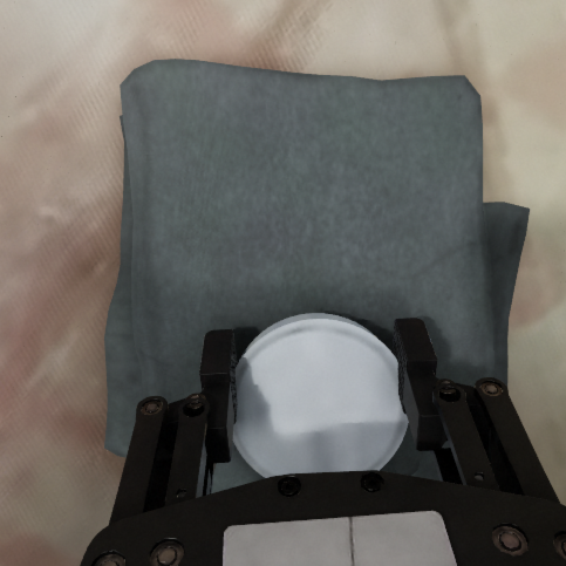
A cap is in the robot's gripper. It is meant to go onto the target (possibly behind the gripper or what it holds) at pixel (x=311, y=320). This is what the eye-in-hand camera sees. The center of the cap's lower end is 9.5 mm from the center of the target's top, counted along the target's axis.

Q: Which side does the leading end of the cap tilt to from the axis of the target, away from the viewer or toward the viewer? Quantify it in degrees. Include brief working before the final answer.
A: Leading end at [315, 394]
10 mm back along its center line: [318, 408]
If it were straight, that would be at [317, 410]
The difference has a component of 2.0 px toward the viewer
At about 3.29 px/mm, that's 2.0 / 3.29 = 0.6 mm
Its tail end leans asin(0.6 / 10) = 3° that way, so its leading end points away from the viewer
Final answer: Away, 3°
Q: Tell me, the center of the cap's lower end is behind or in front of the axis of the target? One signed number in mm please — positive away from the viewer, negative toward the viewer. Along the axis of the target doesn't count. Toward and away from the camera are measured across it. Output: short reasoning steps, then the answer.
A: Leading end at [315, 394], target at [311, 320]
Gap along the axis ≈ 9.5 mm
Pushed straight on, it lands at [313, 380]
Its miss has a component of 59.9 px away from the viewer
Scale that way ≈ 3.06 px/mm
Offset = 59.9 / 3.06 = 19.6 mm
Final answer: 19.6
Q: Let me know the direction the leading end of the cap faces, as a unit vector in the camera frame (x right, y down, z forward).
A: [0.00, -0.18, 0.98]
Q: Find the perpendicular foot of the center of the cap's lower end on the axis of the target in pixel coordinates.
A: [313, 331]
